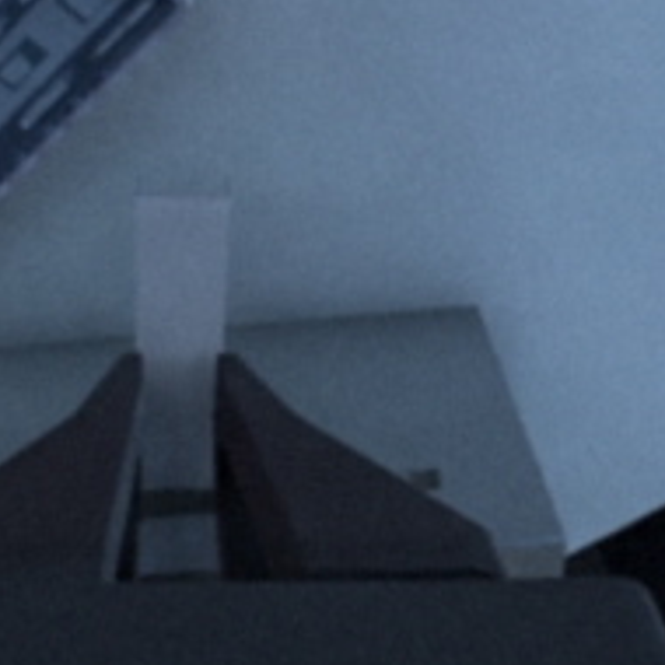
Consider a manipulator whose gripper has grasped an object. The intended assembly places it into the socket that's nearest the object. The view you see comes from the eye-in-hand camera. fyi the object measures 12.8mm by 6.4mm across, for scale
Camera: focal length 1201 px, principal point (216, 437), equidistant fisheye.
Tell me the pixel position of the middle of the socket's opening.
(180, 501)
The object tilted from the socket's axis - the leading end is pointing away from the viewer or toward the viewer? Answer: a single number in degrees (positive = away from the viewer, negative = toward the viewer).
1
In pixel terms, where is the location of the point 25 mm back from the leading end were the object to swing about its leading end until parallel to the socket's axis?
(157, 345)
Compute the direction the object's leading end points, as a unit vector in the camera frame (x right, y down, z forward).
[-0.04, 0.80, 0.59]
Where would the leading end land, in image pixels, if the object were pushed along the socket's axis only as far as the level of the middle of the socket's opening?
(179, 494)
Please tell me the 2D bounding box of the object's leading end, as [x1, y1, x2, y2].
[136, 463, 216, 488]
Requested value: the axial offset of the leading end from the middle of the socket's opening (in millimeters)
3.9
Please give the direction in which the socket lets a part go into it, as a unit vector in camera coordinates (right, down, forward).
[0.09, 0.80, 0.59]
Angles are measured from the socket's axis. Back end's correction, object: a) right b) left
b
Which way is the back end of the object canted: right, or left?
It's canted right.
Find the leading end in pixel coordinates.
(176, 475)
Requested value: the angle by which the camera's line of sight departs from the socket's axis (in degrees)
51
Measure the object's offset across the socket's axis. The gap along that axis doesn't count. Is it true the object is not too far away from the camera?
No
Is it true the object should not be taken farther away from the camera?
Yes
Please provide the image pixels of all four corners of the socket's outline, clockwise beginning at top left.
(138, 490), (222, 483), (223, 512), (137, 519)
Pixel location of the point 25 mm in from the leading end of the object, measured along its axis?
(179, 345)
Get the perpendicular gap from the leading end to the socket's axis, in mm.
1.8
